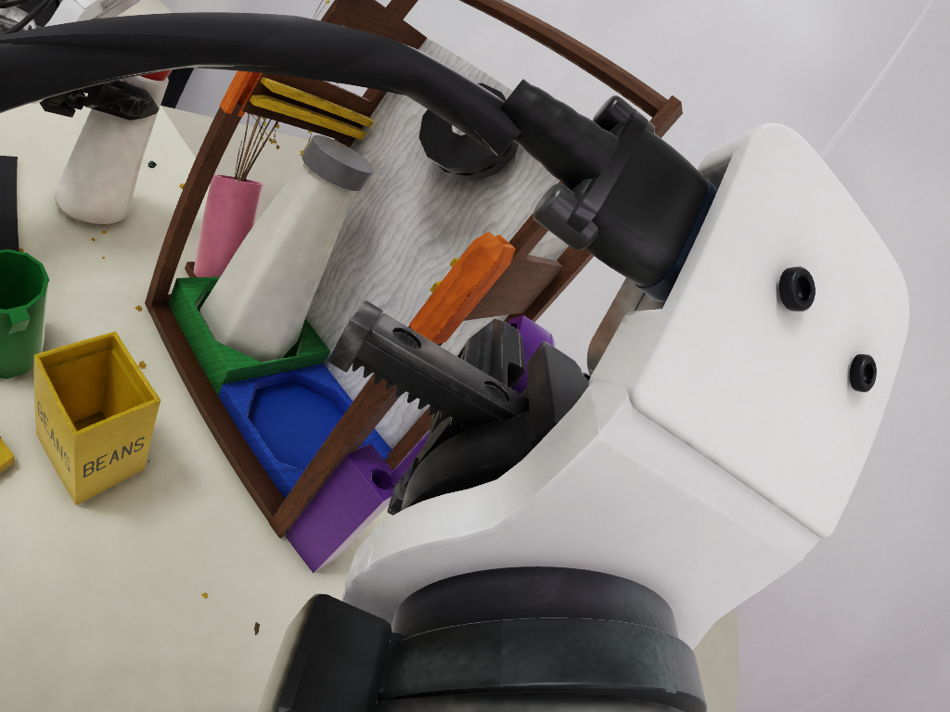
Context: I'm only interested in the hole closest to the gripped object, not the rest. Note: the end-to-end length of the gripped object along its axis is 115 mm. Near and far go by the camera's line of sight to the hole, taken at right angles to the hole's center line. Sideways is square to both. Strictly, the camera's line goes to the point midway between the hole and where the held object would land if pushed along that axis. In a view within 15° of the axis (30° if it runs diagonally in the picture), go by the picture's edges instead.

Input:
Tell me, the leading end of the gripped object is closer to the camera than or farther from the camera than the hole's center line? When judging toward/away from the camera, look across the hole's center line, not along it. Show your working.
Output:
Leading end at (396, 480), hole at (383, 478)
Gap along the axis ≈ 2.8 mm
Pushed straight in, it lands at (394, 483)
Its miss has a component of 3.7 px farther from the camera
Scale that way ≈ 1.33 px/mm
Offset = 3.7 / 1.33 = 2.8 mm
Final answer: Farther
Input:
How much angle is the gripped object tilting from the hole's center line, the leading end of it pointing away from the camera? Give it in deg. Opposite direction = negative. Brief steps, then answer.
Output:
If it were straight, the gripped object would be seen about 48° from end-on
It's seen about 35° from end-on
Its upper end leans 48 - 35 = 13° closer to the camera, so its leading end points farther from the camera
Final answer: +13
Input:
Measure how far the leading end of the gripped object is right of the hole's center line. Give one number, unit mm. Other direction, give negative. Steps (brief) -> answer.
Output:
Leading end at (396, 480), hole at (383, 478)
Gap along the axis ≈ 2.8 mm
Pushed straight in, it lands at (394, 483)
Its miss has a component of 11.4 px right
Scale that way ≈ 1.98 px/mm
Offset = 11.4 / 1.98 = 5.8 mm
Final answer: +5.8
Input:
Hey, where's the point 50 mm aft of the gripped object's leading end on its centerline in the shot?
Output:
(442, 431)
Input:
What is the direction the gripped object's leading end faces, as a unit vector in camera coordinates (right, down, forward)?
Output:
[-0.51, 0.61, 0.60]
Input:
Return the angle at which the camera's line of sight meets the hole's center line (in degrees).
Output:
47 degrees
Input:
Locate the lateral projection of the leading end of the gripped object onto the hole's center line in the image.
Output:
(385, 475)
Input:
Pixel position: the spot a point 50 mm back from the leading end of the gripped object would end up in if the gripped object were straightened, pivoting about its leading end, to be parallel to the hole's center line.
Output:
(454, 419)
